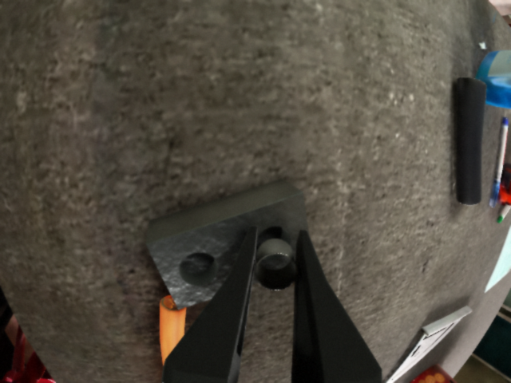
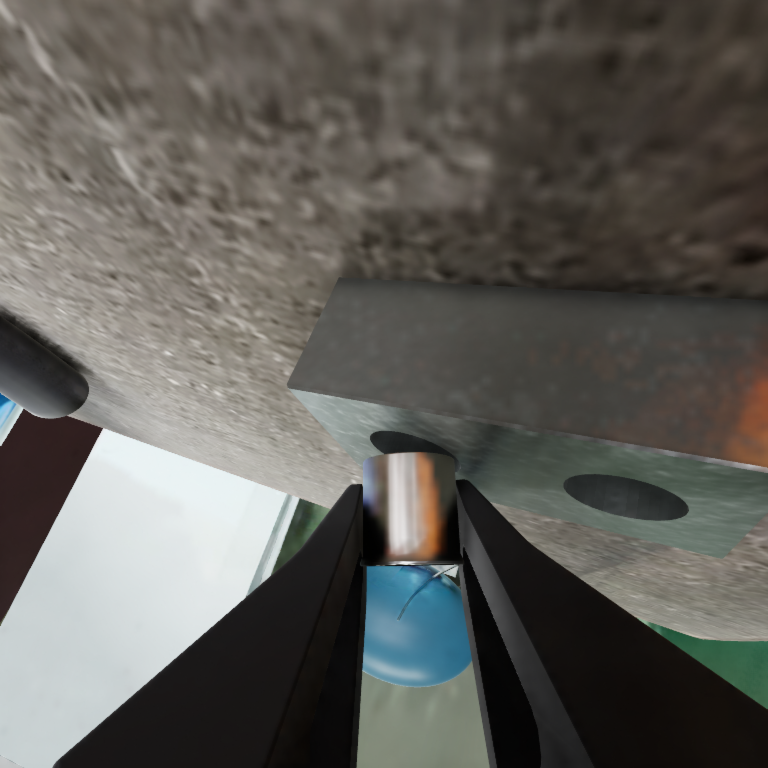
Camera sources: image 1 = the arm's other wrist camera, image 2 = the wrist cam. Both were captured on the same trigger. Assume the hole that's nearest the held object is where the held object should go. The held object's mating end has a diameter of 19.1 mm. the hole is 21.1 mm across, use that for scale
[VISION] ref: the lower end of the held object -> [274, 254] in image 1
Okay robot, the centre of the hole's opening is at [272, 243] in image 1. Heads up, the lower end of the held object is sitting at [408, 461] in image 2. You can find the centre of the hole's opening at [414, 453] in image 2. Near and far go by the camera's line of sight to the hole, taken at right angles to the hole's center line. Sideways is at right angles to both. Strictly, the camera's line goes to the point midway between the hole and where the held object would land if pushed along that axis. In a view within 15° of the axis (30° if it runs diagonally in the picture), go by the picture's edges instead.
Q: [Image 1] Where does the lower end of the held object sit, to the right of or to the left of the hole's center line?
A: left
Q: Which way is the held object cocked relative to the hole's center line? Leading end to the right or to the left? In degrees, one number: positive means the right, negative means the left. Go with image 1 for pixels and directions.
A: 12
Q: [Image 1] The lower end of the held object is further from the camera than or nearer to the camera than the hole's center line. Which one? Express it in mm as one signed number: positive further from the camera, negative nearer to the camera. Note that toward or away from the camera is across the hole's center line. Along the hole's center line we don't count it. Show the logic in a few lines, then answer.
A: Image 1: leading end at [274, 254], hole at [272, 243]
Image 2: leading end at [408, 461], hole at [414, 453]
Let g be the gap along the axis, d the offset away from image 1's camera, and s the offset to the right in image 1
s ≈ -2.7 mm
In image 1 it looks 5.4 mm out along the axis: 0.59 g + 0.81 d + 0.01 s = 5.4
In image 2 it looks 2.1 mm out along the axis: 0.95 g - 0.23 d + 0.21 s = 2.1
Solving: g = 3.8 mm, d = 4.0 mm
Final answer: 4.0
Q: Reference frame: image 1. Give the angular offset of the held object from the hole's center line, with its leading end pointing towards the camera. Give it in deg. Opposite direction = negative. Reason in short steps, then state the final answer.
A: Leading end at [274, 254]
20 mm back along its center line: [276, 271]
If it were straight, that would be at [290, 275]
The difference has a component of 9.1 px nearer to the camera
At about 1.54 px/mm, that's 9.1 / 1.54 = 5.9 mm
Its back end leans asin(5.9 / 20) = 17° that way, so its leading end points further from the camera
Final answer: -17
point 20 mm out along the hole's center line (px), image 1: [287, 262]
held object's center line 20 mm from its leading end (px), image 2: [411, 563]
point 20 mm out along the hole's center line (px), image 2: [384, 541]
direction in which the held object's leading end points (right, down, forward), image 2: [-0.02, -0.94, 0.35]
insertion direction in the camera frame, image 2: [0.33, -0.85, 0.41]
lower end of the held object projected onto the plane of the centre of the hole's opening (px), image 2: [414, 445]
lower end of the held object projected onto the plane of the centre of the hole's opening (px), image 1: [272, 251]
